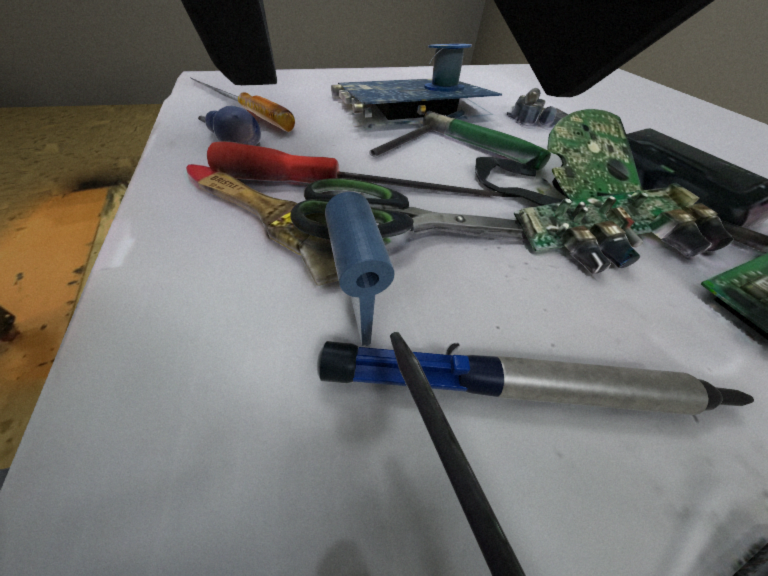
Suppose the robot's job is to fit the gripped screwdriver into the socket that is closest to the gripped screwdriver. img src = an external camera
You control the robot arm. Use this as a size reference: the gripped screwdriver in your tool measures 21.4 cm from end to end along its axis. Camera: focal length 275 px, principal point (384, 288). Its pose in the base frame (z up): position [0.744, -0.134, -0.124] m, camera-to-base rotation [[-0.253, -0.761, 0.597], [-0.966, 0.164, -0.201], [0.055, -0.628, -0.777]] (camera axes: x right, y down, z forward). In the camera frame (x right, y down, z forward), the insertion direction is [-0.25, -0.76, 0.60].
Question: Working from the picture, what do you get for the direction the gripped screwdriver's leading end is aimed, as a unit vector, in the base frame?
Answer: [0.99, 0.08, -0.11]

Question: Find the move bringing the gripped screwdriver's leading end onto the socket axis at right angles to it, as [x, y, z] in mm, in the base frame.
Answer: [0.0, 5.1, 8.5]

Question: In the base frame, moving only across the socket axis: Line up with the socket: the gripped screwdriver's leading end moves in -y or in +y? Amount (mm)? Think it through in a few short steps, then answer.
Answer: Move right ≈ -3.2 mm, along [0.00, -0.98, 0.21]
Move away from the camera ≈ -9.4 mm, along [0.00, -0.21, -0.98]
y: -3.2 × -0.98 + -9.4 × -0.21 = 5.1 mm
So: 5.1 mm +y

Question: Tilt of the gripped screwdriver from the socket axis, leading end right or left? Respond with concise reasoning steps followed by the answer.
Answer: Leading end at (394, 334)
50 mm back along its center line: (476, 514)
If it were straight, that would be at (454, 522)
The difference has a component of 22.9 px right
At about 4.46 px/mm, that's 22.9 / 4.46 = 5.1 mm
Its back end leans asin(5.1 / 50) = 6° that way, so its leading end points left
So: Left

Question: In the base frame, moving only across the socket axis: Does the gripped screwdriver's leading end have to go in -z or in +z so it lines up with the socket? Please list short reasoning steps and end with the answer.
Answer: Move right ≈ -3.2 mm, along [0.00, -0.98, 0.21]
Move away from the camera ≈ -9.4 mm, along [0.00, -0.21, -0.98]
z: -3.2 × 0.21 + -9.4 × -0.98 = 8.5 mm
So: +z

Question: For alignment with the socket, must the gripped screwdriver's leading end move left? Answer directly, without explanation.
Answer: Yes

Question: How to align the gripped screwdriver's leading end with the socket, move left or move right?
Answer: Left

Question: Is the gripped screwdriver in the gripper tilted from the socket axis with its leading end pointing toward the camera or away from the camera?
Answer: Away

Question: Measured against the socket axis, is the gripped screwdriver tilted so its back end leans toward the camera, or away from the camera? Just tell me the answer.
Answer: Toward

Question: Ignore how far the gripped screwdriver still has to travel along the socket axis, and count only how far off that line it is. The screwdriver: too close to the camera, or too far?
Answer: Too far
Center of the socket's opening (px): (367, 280)
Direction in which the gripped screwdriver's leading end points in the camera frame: [-0.34, -0.67, 0.66]
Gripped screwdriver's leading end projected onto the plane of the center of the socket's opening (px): (380, 292)
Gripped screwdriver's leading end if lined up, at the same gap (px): (380, 323)
